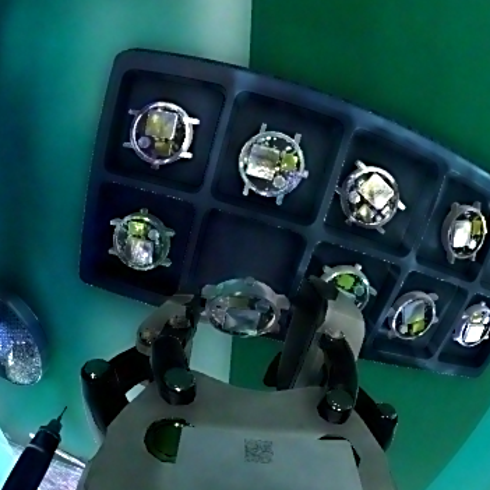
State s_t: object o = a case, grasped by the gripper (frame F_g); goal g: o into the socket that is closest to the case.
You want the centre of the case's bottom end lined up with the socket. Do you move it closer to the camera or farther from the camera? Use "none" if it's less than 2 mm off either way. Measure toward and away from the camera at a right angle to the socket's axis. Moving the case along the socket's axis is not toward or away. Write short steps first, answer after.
Leading end at (243, 301), socket at (243, 270)
Gap along the axis ≈ 32.1 mm
Pushed straight in, it lands at (245, 276)
Its miss has a component of 6.0 px farther from the camera
Scale that way ≈ 1.53 px/mm
Offset = 6.0 / 1.53 = 3.9 mm
Answer: Closer
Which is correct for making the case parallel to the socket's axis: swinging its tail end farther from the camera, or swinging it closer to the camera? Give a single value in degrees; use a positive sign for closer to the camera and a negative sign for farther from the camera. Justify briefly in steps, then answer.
Leading end at (243, 301)
10 mm back along its center line: (242, 317)
If it were straight, that would be at (242, 311)
The difference has a component of 6.2 px farther from the camera
At about 1.76 px/mm, that's 6.2 / 1.76 = 3.5 mm
Its tail end leans asin(3.5 / 10) = 20° that way, so its leading end points closer to the camera
Answer: +20
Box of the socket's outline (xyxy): [183, 206, 309, 325]
